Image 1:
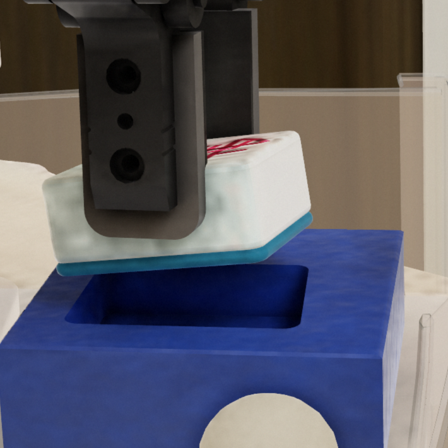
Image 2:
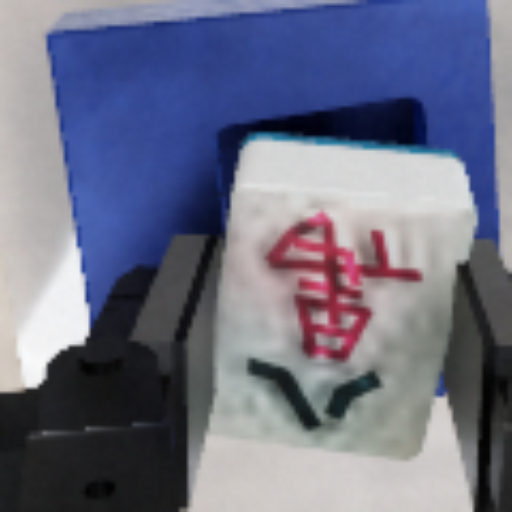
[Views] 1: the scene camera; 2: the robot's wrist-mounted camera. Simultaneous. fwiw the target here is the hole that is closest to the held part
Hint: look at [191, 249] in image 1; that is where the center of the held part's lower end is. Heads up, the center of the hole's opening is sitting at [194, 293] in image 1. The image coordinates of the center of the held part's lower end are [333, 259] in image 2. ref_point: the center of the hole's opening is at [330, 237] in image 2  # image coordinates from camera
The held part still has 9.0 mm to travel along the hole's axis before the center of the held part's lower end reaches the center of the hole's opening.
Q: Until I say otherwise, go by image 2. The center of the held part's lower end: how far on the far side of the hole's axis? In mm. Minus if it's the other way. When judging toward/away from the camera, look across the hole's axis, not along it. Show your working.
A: Image 2: leading end at [333, 259], hole at [330, 237]
Image 1: leading end at [191, 249], hole at [194, 293]
Let g be the gap along the axis, d the offset away from image 2's camera, and s the offset to the right in image 2
s ≈ -0.5 mm
In image 2 it looks 3.5 mm out along the axis: 0.37 g + 0.93 d = 3.5
In image 1 it looks 8.6 mm out along the axis: 0.94 g + 0.01 d - 0.35 s = 8.6
Solving: g = 9.0 mm, d = 0.2 mm
Answer: 0.2

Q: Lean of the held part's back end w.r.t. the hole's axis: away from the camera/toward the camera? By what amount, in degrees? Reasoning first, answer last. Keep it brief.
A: Leading end at [333, 259]
10 mm back along its center line: [333, 294]
If it were straight, that would be at [339, 285]
The difference has a component of 7.7 px away from the camera
At about 6.19 px/mm, that's 7.7 / 6.19 = 1.2 mm
Its back end leans asin(1.2 / 10) = 7° that way, so its leading end points toward the camera
Answer: away, 7°

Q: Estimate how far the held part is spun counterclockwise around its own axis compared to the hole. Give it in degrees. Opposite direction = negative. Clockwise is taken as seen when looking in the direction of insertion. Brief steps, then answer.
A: Across its leading end, its midline runs from [227, 245] to [437, 274]
Matched to the hole, that would run from [227, 267] to [439, 252]
So it's rolled about 13° clockwise
Answer: -13

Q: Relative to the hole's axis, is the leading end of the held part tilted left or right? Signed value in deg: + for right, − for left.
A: 8

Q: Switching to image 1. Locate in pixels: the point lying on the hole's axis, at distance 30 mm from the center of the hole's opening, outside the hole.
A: [187, 147]

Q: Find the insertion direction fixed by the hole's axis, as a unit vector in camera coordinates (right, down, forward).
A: [0.04, 0.96, 0.27]

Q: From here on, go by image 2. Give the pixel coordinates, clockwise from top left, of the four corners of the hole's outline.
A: [211, 118], [424, 96], [440, 348], [240, 373]

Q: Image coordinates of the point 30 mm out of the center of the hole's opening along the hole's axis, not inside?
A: [351, 314]

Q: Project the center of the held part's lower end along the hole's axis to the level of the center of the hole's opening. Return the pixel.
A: [327, 239]

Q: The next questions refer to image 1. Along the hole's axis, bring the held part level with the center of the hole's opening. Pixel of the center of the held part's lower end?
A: [193, 292]

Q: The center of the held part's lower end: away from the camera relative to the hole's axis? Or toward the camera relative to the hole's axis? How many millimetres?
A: away, 0.5 mm
